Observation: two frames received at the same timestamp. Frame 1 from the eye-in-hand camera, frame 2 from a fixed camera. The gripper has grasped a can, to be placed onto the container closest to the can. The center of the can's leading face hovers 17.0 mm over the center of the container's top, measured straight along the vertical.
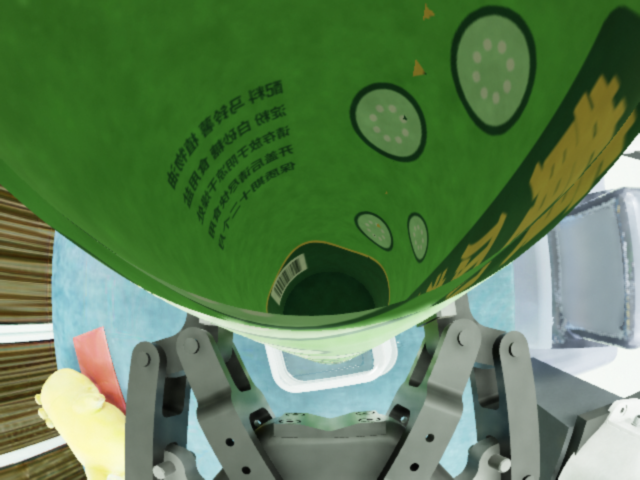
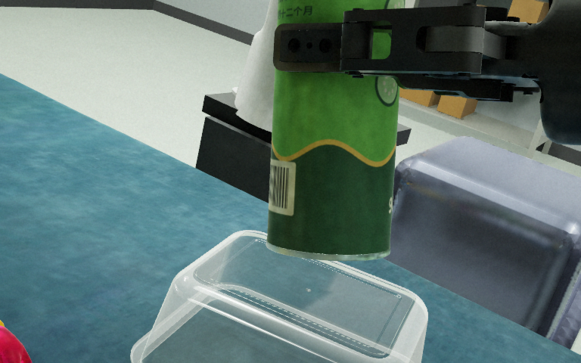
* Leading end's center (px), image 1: (329, 316)
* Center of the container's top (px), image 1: (312, 316)
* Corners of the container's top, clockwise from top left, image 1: (247, 257), (349, 230), (383, 376), (278, 392)
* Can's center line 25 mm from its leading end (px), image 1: (329, 309)
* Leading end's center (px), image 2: (327, 248)
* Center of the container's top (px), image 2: (308, 287)
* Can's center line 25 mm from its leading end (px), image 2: (330, 201)
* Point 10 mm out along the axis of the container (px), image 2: (312, 270)
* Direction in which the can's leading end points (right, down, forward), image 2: [-0.05, 0.99, 0.09]
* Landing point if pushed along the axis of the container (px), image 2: (319, 276)
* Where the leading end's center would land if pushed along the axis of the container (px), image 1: (333, 314)
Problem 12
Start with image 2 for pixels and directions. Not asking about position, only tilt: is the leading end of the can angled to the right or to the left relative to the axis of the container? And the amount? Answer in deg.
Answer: 12.4 deg right
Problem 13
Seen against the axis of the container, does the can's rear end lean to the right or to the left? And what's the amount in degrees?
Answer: 12.4 deg left
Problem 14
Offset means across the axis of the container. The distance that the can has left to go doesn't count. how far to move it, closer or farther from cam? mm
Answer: closer, 15.1 mm
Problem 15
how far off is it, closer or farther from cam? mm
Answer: farther, 15.1 mm
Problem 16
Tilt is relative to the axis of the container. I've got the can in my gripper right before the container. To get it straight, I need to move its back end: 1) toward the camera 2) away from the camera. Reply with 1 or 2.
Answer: 1
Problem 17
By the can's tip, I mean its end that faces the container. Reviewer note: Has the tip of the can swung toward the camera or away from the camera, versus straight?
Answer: The tip has swung 14.6° toward the camera.
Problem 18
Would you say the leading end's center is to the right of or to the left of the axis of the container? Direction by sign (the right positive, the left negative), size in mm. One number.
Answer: 4.4
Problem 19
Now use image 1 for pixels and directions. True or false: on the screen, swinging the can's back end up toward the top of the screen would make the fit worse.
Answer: True
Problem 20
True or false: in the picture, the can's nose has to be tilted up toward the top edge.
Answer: True
